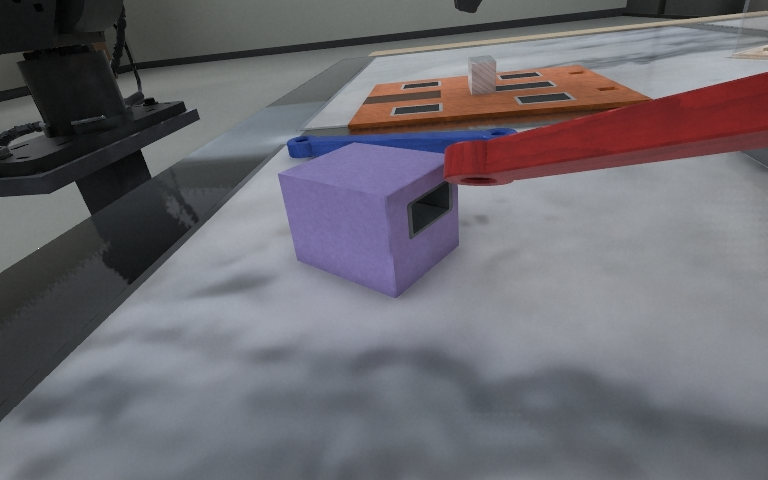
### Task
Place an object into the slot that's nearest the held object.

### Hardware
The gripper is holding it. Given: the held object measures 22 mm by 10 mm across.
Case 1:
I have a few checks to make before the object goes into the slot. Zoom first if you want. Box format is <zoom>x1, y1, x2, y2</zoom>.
<zoom>310, 0, 680, 370</zoom>
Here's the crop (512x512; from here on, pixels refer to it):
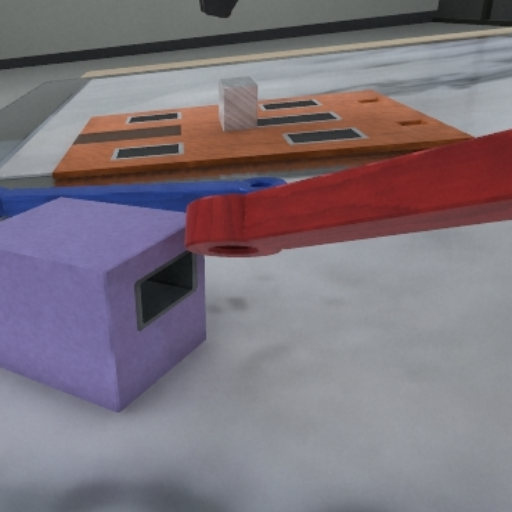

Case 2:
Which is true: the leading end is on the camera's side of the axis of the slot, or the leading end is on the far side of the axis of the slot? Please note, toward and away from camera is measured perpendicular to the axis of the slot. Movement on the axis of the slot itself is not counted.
far side

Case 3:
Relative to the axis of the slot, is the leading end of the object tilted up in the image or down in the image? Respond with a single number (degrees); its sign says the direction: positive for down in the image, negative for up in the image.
12

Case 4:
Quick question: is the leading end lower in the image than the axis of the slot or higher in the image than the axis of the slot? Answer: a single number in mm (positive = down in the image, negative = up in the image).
-13.8

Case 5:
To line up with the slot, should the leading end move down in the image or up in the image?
down

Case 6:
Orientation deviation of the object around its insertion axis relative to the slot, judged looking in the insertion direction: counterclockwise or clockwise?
clockwise

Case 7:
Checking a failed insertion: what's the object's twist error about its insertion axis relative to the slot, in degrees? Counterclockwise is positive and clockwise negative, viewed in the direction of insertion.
-27°

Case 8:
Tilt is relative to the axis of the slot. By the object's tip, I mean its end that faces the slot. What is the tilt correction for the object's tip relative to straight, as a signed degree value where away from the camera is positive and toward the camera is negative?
-19°

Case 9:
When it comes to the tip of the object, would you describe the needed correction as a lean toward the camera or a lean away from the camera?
Toward

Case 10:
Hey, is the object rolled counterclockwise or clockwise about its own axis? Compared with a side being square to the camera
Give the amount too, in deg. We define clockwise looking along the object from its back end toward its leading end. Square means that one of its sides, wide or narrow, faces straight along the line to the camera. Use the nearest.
clockwise, 16°
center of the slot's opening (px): (168, 286)
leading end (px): (200, 234)
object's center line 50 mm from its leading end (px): (402, 197)
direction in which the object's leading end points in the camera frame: [-0.56, -0.01, 0.83]
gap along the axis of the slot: 4.1 mm
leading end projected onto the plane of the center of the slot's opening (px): (186, 232)
